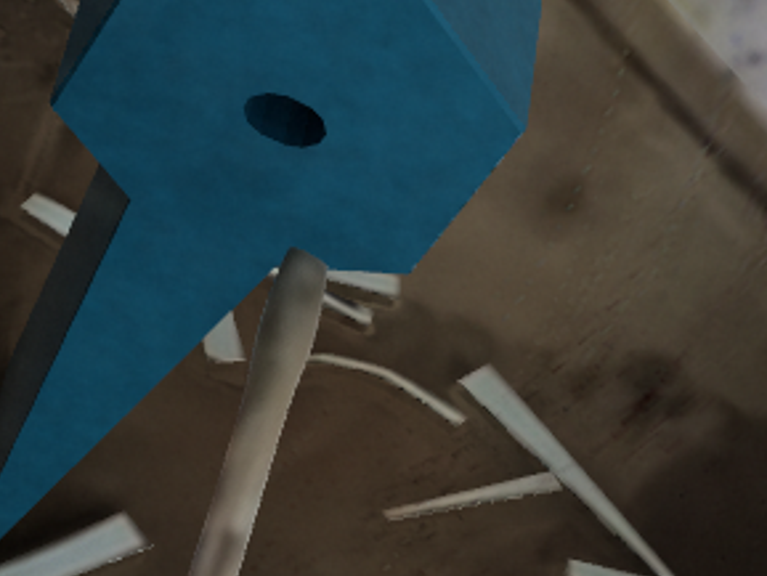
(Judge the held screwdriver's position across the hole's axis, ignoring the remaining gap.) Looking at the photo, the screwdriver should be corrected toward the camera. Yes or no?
Yes
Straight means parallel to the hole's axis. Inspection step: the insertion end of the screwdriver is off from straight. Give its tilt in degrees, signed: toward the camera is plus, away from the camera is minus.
-8.7°
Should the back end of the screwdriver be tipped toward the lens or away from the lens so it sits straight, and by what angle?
Away from the lens, 8.7°
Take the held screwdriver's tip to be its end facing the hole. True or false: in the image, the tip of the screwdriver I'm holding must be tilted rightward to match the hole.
False
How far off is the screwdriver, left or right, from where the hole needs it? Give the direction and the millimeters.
4.3 mm right
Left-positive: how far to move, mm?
4.3 mm
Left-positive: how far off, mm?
-4.3 mm
